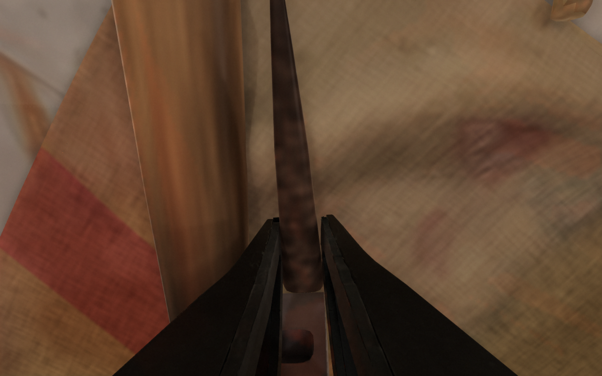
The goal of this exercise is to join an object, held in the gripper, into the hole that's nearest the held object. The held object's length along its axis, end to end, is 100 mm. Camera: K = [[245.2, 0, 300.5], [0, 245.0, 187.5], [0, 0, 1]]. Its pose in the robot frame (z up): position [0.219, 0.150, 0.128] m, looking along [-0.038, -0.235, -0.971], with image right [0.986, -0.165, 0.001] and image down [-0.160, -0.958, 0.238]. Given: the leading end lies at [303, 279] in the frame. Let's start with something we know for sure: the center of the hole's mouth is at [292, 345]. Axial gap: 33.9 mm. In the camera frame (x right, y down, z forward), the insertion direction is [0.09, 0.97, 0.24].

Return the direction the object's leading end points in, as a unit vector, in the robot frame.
[-0.08, -0.99, -0.14]
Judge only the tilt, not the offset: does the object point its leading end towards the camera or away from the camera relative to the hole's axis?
away
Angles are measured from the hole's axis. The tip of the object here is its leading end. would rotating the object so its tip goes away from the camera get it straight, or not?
no
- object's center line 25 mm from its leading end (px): [298, 226]
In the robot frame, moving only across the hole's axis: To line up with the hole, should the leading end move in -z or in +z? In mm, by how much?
-z, 1 mm
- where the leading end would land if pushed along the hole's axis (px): [310, 346]
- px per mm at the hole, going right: 2.2
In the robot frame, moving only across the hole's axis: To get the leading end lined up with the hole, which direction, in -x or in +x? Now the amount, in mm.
-x, 8 mm
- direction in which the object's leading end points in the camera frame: [0.08, 0.92, 0.37]
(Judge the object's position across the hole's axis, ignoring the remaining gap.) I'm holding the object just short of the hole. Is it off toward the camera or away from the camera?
It's off toward the camera.
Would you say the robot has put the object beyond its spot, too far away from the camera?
No
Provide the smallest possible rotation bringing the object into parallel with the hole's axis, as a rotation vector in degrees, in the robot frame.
[-8, 1, 0]
